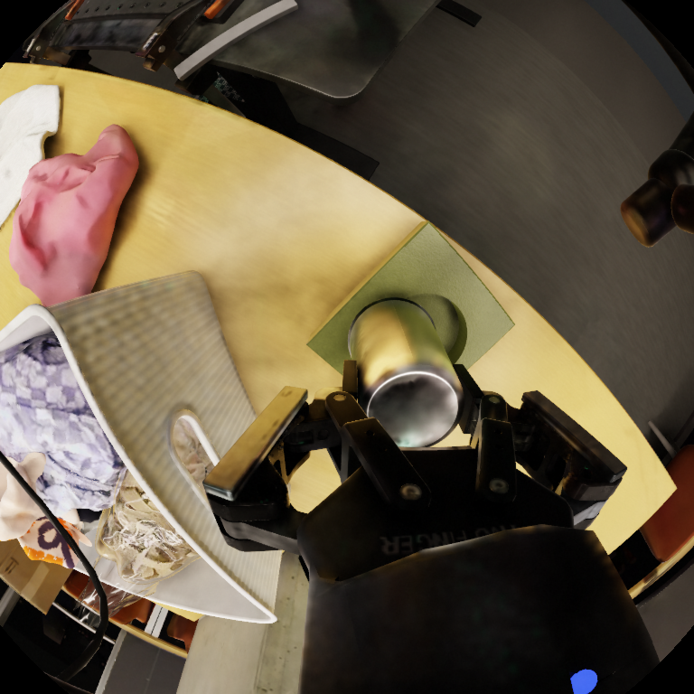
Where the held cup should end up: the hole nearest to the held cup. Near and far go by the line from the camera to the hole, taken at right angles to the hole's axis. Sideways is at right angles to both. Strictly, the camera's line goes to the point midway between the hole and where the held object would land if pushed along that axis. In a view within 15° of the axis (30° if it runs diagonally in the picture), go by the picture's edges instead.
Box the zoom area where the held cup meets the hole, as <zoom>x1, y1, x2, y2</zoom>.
<zoom>280, 230, 540, 490</zoom>
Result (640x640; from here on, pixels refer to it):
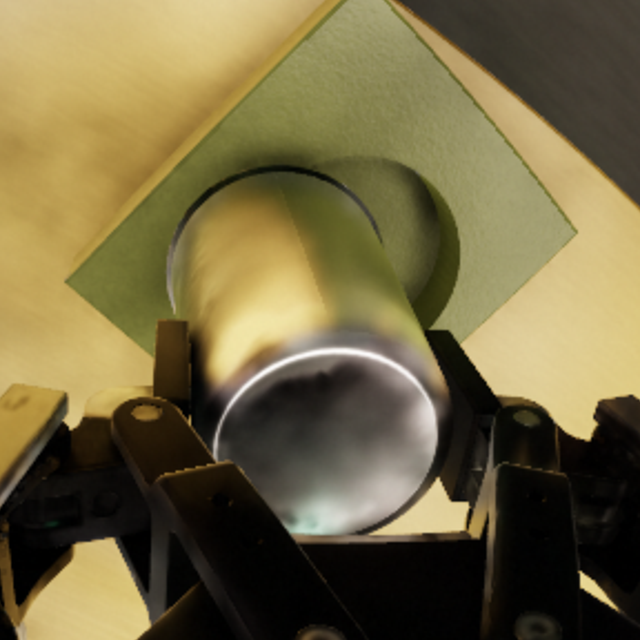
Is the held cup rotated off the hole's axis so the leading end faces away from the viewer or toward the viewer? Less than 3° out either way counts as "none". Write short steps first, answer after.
If it were straight, the held cup would be seen about 21° from end-on
It's seen about 22° from end-on
Its back end leans 22 - 21 = 1° away from the viewer, so its leading end points toward the viewer
Answer: none
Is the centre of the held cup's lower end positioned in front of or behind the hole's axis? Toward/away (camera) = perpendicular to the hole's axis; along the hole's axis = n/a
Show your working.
Leading end at (276, 272), hole at (356, 265)
Gap along the axis ≈ 12.8 mm
Pushed straight in, it lands at (272, 258)
Its miss has a component of 43.0 px toward the viewer
Scale that way ≈ 2.98 px/mm
Offset = 43.0 / 2.98 = 14.4 mm
Answer: In front
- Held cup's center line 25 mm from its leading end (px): (287, 307)
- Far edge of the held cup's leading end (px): (319, 359)
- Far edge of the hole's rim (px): (394, 354)
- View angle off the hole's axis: 23°
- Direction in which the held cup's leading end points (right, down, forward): [0.03, -0.38, 0.92]
